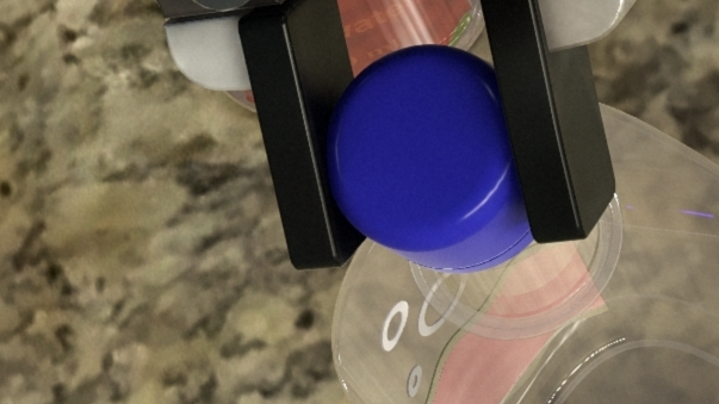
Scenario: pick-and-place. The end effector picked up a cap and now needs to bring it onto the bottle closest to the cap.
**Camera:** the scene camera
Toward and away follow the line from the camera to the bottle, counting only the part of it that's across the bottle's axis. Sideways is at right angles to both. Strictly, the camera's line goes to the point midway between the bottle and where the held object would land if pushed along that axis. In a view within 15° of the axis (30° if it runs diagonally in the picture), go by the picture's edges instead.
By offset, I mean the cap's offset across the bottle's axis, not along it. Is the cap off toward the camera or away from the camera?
away from the camera

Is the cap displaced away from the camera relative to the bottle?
Yes

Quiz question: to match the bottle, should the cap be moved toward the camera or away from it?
Toward it

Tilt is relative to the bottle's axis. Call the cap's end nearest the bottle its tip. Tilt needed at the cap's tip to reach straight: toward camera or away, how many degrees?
Toward, 4°

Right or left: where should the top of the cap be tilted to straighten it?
right

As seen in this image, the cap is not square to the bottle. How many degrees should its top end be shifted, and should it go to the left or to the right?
12 degrees, to the right

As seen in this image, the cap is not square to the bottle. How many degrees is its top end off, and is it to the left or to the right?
12 degrees, to the left

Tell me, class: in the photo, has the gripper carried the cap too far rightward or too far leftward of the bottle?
It has carried it too far leftward.
